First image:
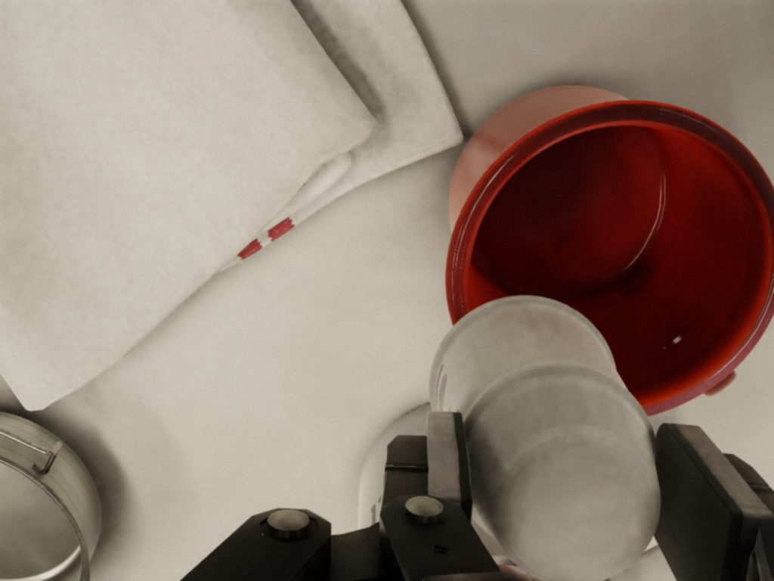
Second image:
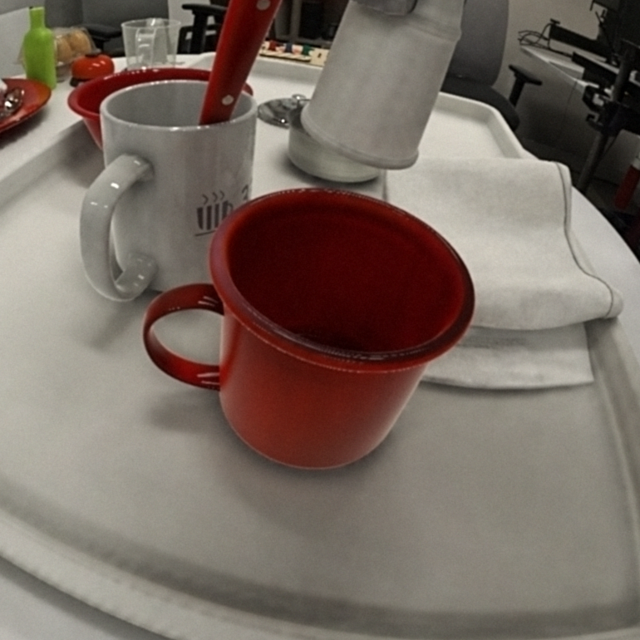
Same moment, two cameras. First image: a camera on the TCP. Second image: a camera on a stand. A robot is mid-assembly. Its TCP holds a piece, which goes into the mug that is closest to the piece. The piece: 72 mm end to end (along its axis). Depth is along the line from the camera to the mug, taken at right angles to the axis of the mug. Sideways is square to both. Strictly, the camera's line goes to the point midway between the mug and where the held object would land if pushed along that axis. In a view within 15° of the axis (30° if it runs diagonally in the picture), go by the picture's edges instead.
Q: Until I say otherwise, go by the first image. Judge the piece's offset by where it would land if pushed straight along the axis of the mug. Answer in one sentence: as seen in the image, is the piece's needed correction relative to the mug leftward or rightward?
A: Its needed correction is rightward.
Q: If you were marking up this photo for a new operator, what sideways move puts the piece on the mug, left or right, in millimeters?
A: Right, 34.0 mm
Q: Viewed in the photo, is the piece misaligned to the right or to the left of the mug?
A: Left
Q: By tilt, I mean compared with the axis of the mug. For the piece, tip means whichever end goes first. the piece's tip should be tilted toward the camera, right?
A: yes
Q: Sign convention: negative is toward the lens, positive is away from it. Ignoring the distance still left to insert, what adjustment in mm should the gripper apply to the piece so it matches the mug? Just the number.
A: -2.1
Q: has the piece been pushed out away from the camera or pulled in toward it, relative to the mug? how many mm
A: pushed out away from the camera, 2.1 mm
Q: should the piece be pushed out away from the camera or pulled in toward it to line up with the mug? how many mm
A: pulled in toward the camera, 2.1 mm
